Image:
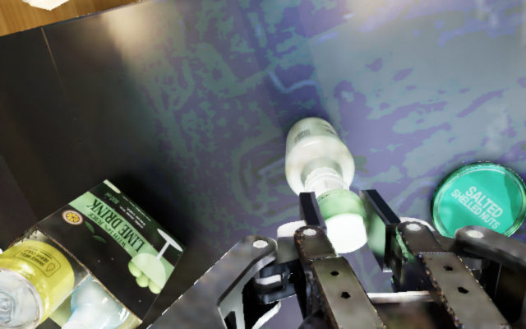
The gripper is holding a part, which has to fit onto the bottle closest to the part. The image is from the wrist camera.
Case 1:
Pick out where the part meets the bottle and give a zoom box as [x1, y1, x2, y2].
[270, 150, 370, 250]
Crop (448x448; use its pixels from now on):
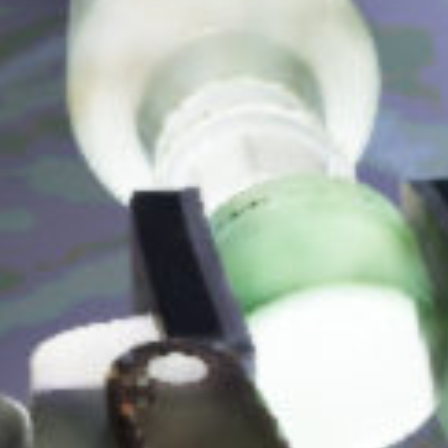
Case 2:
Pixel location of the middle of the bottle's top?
x=269, y=256
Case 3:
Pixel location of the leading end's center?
x=298, y=264
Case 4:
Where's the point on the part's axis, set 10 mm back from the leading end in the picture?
x=315, y=322
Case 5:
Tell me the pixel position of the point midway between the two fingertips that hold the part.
x=299, y=265
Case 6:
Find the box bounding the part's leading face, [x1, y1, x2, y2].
[186, 172, 411, 350]
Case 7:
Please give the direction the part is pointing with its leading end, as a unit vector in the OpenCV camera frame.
[0.00, -0.50, 0.87]
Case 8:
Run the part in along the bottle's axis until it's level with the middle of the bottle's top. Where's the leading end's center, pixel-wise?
x=293, y=251
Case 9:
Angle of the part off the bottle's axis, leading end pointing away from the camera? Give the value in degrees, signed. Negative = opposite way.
-14.7
